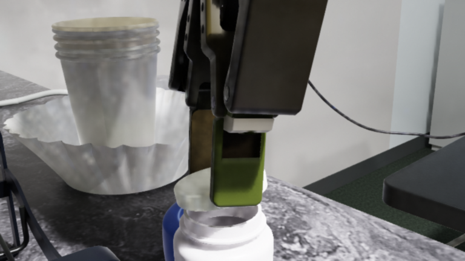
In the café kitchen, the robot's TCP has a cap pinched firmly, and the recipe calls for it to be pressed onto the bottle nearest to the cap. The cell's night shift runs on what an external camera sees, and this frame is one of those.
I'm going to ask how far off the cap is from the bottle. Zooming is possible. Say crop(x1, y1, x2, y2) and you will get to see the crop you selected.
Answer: crop(150, 121, 290, 261)
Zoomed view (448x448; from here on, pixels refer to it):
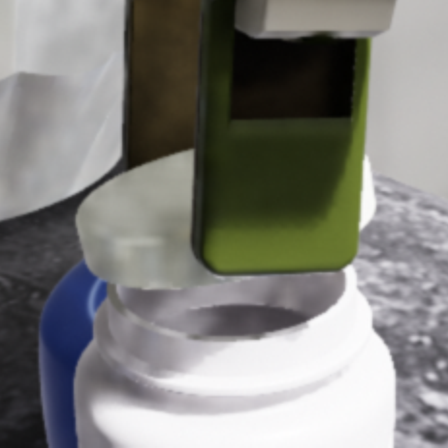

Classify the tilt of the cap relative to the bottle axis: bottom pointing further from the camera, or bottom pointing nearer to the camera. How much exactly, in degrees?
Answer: 6° nearer
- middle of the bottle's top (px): (231, 280)
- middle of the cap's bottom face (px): (230, 230)
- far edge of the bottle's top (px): (230, 226)
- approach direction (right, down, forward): [0.02, 0.95, 0.30]
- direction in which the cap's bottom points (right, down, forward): [0.19, 0.96, 0.20]
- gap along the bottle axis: 0.8 cm
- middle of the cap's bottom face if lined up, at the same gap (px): (230, 231)
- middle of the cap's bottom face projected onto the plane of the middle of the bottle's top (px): (232, 278)
